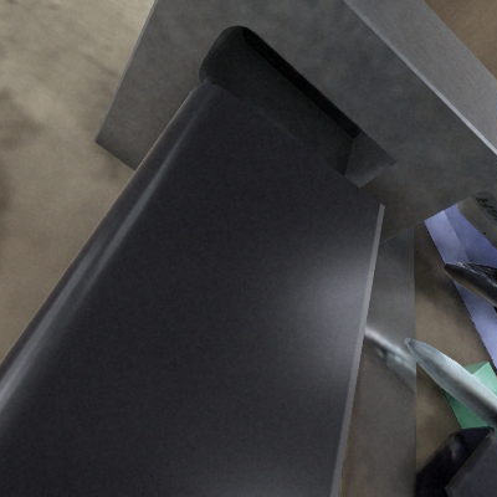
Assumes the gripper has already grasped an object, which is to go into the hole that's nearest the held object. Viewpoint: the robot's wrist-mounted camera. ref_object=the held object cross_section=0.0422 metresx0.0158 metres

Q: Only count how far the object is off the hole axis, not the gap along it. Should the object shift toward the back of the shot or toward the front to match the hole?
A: Toward the front

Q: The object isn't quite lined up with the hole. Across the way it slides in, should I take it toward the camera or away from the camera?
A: toward

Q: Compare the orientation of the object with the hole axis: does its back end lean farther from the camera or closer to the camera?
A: farther

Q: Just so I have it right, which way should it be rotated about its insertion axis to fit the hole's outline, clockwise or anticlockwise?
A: Clockwise

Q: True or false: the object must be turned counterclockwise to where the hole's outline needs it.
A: False
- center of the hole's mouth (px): [292, 121]
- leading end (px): [275, 167]
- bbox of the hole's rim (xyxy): [190, 12, 397, 203]
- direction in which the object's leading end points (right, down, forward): [0.32, -0.77, 0.56]
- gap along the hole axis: 12 mm
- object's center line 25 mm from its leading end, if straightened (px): [236, 259]
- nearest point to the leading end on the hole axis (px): [278, 152]
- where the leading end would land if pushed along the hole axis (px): [289, 135]
